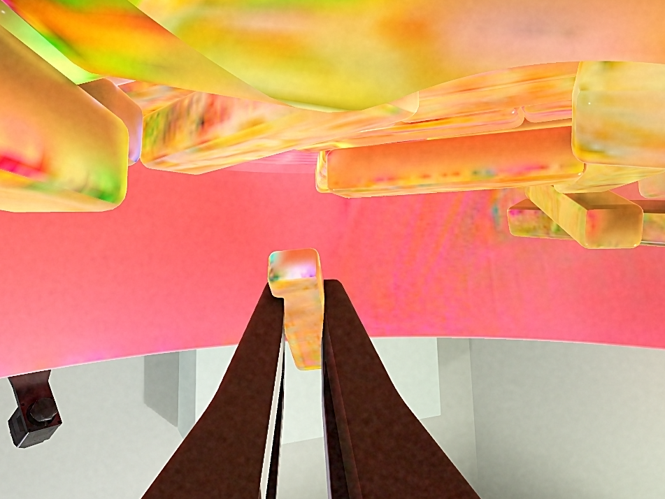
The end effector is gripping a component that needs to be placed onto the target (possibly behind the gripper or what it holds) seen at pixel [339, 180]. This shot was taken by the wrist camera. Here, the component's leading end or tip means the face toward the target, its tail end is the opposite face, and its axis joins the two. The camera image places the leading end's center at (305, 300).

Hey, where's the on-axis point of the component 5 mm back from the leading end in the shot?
(305, 321)

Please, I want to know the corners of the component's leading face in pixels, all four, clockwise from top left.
(267, 248), (317, 243), (335, 340), (296, 343)

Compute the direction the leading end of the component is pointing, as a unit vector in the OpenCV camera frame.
[-0.06, -0.72, 0.69]

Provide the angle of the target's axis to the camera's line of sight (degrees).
80

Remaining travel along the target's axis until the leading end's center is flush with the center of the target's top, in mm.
25.1 mm

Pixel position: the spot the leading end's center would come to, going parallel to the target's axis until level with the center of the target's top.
(303, 181)

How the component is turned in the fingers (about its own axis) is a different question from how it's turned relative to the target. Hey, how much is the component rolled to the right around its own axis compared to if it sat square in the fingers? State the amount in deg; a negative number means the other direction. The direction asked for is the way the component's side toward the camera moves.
-9

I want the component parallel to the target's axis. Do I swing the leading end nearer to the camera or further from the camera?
nearer

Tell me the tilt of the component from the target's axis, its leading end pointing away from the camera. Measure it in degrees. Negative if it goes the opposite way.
35

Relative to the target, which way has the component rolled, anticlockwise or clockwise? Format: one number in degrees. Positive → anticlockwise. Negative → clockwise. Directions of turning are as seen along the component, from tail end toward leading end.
8

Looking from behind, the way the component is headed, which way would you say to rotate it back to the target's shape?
Clockwise.

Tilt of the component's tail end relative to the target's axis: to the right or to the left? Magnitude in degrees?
1° right
